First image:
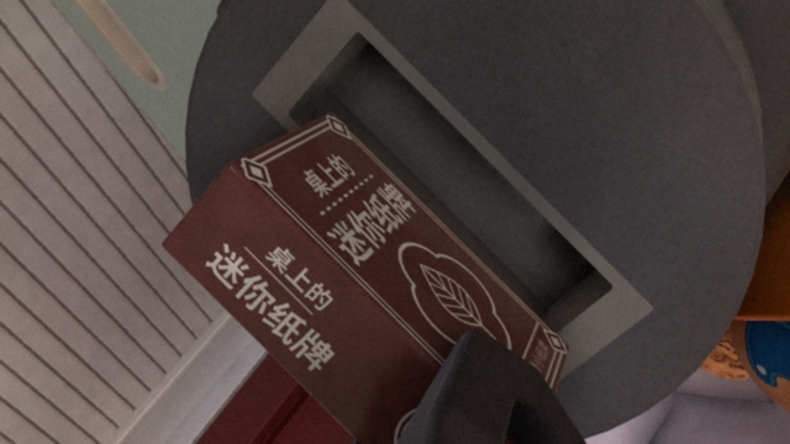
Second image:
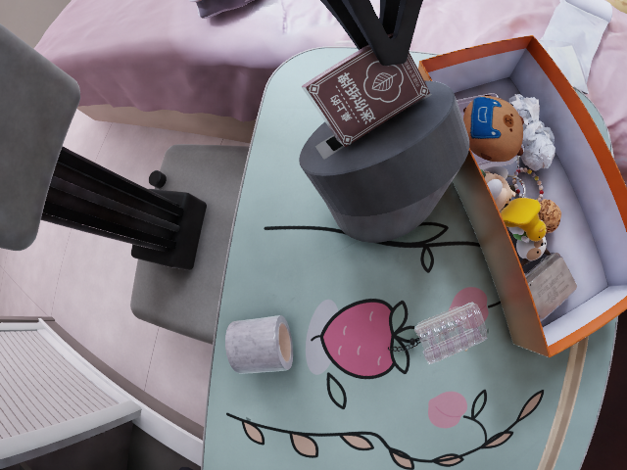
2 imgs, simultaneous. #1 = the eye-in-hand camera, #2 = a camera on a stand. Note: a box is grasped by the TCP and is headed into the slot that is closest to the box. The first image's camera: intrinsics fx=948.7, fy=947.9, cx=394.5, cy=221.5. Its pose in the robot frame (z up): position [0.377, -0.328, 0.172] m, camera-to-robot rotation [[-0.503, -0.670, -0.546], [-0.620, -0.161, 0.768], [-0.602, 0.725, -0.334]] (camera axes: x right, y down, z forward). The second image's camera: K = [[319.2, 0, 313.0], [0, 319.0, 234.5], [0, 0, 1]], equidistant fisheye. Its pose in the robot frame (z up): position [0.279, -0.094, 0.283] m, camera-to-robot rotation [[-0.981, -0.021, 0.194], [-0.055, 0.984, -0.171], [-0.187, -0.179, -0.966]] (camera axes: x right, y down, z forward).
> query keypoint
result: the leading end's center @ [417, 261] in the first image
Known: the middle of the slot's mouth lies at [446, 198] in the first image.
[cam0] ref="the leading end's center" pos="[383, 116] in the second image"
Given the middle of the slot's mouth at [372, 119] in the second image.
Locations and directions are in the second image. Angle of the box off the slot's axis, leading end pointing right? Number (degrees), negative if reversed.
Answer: 2.6
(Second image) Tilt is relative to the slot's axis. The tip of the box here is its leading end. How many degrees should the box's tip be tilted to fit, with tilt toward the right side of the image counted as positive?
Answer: -2.6°
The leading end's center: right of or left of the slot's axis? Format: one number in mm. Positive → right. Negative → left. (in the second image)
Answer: 7.3
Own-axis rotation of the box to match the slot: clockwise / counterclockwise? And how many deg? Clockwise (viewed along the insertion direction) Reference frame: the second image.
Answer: clockwise, 1.0°
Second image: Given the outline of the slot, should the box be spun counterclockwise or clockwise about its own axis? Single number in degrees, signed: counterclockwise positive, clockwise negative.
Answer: -1.0
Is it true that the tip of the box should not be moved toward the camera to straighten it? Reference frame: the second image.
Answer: Yes
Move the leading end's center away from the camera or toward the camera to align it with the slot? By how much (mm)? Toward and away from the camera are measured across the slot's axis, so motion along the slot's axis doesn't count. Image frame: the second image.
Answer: away, 10.7 mm
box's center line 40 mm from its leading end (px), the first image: [343, 348]
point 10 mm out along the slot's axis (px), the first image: [430, 217]
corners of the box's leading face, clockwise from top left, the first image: [331, 110], [571, 347], [500, 406], [270, 179]
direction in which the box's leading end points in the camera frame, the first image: [0.30, -0.29, 0.91]
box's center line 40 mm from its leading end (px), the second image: [349, 59]
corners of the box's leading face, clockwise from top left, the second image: [337, 141], [416, 90], [430, 93], [345, 148]
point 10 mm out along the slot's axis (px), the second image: [365, 106]
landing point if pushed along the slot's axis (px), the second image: [385, 120]
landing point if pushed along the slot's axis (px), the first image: [422, 255]
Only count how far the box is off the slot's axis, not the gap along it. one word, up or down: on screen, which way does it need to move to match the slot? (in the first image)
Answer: up
